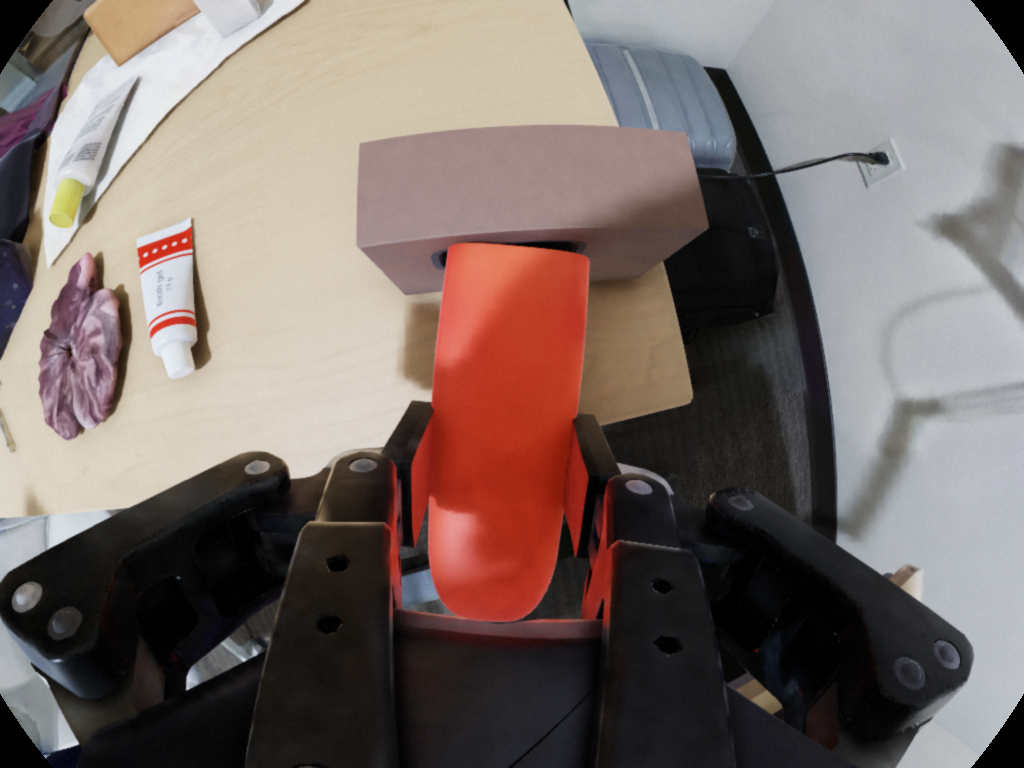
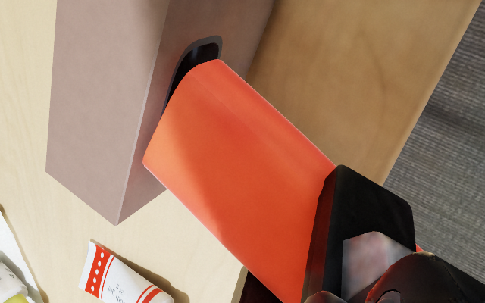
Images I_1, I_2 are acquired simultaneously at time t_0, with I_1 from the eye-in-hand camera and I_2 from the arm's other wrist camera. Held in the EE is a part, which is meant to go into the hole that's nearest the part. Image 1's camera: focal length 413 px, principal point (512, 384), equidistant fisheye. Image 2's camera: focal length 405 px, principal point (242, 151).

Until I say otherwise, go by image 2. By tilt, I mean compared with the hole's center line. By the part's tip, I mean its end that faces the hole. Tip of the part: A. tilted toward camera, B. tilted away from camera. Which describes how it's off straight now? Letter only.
A
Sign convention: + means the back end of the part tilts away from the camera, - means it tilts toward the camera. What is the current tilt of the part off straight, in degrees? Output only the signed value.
+3.8
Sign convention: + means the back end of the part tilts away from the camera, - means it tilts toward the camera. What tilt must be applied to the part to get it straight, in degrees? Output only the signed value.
-3.8
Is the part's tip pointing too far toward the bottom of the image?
No
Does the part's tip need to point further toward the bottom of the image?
Yes
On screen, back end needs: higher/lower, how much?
Higher, 9.6°
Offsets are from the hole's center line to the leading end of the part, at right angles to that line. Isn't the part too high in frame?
No
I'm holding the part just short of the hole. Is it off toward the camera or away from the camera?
It's off toward the camera.
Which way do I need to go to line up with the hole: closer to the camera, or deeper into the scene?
Deeper into the scene.
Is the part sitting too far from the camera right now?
No
